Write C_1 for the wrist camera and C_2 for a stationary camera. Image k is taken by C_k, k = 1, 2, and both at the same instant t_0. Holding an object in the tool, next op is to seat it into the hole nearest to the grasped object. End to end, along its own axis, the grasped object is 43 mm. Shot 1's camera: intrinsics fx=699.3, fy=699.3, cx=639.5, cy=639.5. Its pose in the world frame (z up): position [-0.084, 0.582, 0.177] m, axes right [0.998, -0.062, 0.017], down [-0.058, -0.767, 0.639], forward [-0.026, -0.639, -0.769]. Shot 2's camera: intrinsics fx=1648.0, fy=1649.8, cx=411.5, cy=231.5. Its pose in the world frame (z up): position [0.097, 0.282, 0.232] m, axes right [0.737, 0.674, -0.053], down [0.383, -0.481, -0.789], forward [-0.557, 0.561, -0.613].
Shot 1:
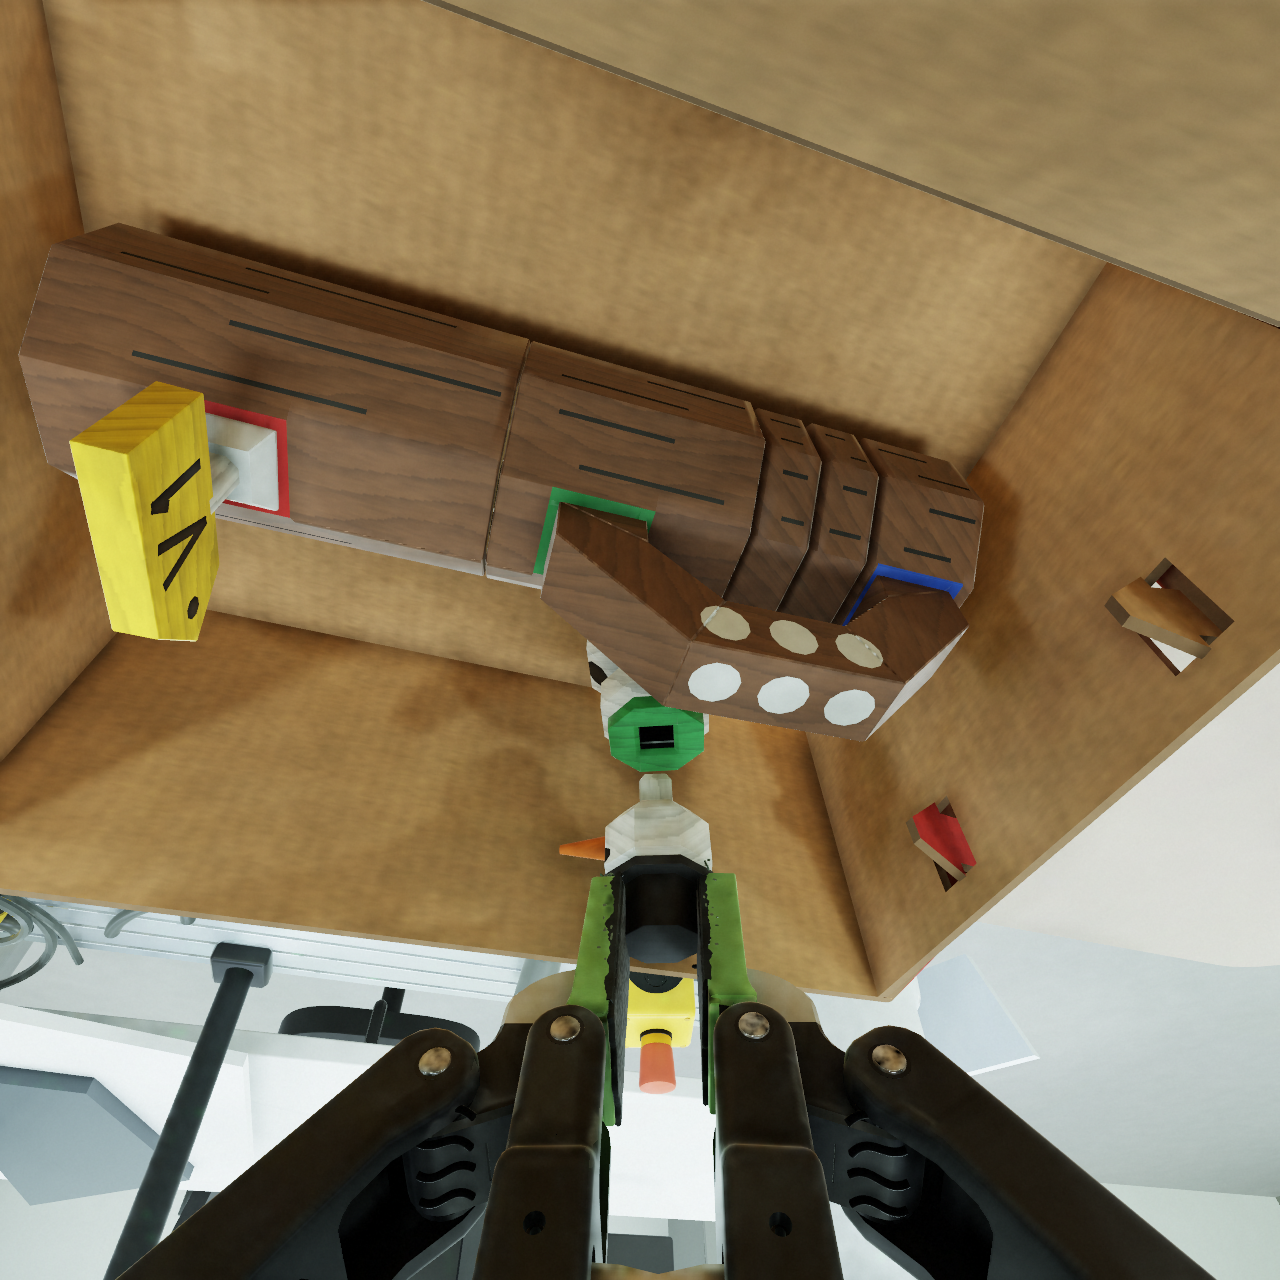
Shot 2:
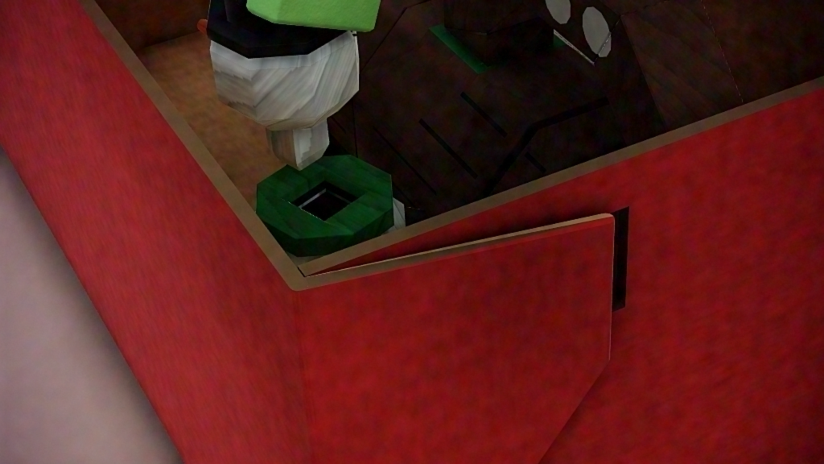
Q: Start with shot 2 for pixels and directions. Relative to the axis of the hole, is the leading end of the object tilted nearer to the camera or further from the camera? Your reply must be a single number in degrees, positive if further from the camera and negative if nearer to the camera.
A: 0
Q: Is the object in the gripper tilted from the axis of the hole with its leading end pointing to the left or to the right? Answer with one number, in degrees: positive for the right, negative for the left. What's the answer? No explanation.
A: 1
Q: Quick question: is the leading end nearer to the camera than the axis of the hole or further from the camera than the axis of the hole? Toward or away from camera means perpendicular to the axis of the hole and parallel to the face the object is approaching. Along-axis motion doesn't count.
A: nearer
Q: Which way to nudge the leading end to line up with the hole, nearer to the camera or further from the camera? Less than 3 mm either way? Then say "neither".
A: neither
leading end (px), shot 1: x=655, y=779
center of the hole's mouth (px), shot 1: x=656, y=740
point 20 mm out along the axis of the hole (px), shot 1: x=659, y=803
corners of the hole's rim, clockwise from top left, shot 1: x=635, y=728, x=675, y=726, x=676, y=752, x=638, y=754
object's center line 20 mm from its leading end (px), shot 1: x=657, y=848
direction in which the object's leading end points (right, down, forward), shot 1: [-0.01, -0.65, 0.76]
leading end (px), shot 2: x=300, y=159
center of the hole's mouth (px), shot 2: x=323, y=194
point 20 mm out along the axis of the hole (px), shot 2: x=314, y=103
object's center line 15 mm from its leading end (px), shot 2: x=291, y=88
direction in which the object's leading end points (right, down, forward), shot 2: [0.07, 0.78, 0.62]
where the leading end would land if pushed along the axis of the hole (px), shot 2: x=305, y=202
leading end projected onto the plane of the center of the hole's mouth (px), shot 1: x=654, y=750
